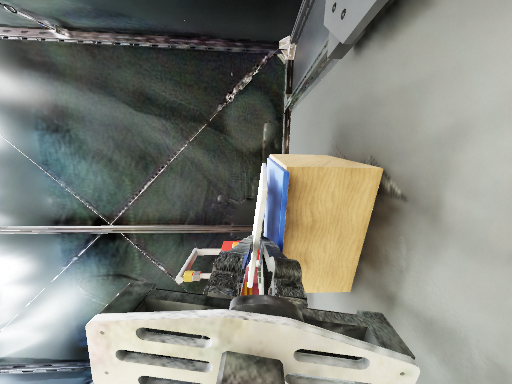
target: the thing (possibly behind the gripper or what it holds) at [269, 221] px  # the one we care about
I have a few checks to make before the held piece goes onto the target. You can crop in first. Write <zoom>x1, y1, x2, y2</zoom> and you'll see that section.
<zoom>160, 94, 450, 384</zoom>
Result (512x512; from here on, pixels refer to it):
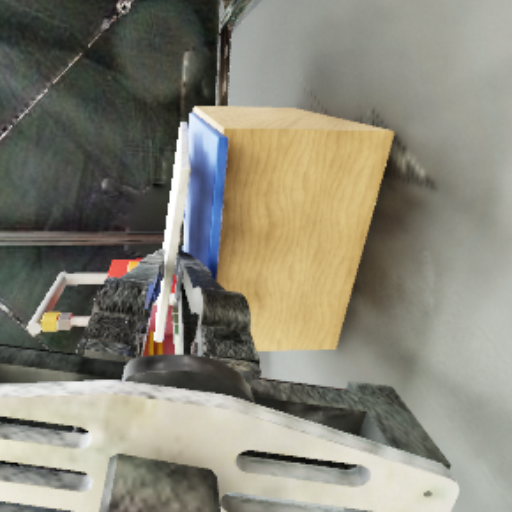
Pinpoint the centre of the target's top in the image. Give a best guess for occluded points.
[193, 225]
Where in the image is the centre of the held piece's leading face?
[176, 223]
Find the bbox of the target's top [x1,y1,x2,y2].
[182, 111, 217, 381]
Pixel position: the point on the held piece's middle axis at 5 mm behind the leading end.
[169, 222]
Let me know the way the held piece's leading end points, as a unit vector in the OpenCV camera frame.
[0.99, 0.13, 0.01]
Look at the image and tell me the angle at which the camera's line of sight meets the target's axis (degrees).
82°
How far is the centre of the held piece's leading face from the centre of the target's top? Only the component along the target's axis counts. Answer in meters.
0.0147 m
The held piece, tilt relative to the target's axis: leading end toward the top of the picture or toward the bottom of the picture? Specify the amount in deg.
Down, 7°
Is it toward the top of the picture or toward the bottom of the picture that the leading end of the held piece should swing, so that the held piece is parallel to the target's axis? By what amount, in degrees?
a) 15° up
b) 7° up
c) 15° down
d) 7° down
b
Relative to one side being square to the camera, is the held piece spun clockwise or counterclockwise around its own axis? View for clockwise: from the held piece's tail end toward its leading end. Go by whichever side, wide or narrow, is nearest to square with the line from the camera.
Clockwise
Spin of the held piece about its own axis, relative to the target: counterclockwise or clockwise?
Clockwise
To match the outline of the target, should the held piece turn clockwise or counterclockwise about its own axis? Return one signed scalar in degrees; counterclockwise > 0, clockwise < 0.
7
